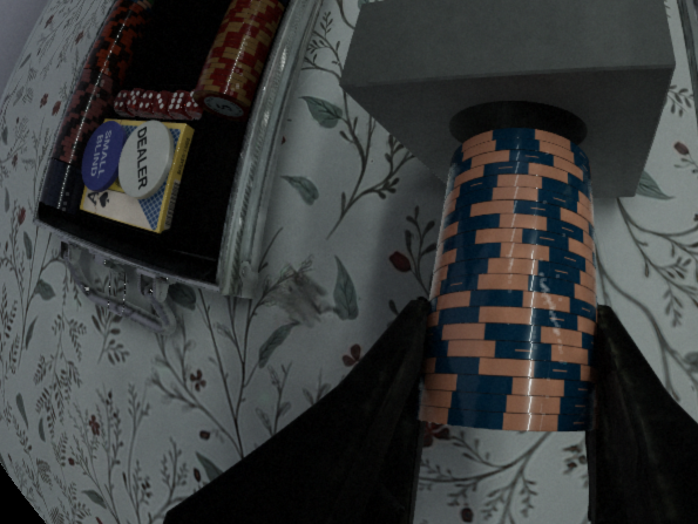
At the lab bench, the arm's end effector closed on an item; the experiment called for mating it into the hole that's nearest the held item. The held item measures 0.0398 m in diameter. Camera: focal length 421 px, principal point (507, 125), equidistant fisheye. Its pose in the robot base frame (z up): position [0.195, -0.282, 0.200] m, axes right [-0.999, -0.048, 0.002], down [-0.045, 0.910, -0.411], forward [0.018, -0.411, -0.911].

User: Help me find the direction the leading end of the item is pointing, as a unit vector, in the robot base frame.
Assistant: [-0.01, -0.96, -0.28]

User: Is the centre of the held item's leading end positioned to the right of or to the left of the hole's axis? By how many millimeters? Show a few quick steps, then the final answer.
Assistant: Leading end at (520, 172), hole at (517, 133)
Gap along the axis ≈ 12.5 mm
Pushed straight in, it lands at (522, 132)
Its miss has a component of 4.3 px right
Scale that way ≈ 3.39 px/mm
Offset = 4.3 / 3.39 = 1.3 mm
Final answer: 1.3 mm right

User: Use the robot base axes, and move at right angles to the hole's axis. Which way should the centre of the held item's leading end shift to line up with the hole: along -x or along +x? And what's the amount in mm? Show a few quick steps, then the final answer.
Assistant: Move right ≈ -1.3 mm, along [-1.00, 0.00, 0.01]
Move to the far side ≈ 0.9 mm, along [-0.01, 0.00, -1.00]
x: -1.3 × -1.0 + 0.9 × -0.01 = 1.3 mm
Final answer: 1.3 mm +x

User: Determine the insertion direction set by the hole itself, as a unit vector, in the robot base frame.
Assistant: [0.00, -1.00, 0.00]

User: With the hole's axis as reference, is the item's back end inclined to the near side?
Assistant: Yes

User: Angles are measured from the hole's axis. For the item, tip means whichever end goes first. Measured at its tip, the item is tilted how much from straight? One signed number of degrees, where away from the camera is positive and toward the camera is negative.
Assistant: +16°
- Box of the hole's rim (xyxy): [449, 100, 587, 156]
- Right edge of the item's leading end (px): (589, 175)
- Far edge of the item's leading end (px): (518, 206)
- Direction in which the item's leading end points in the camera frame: [0.06, -0.76, 0.65]
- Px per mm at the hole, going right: 3.4
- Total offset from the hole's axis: 1.5 mm
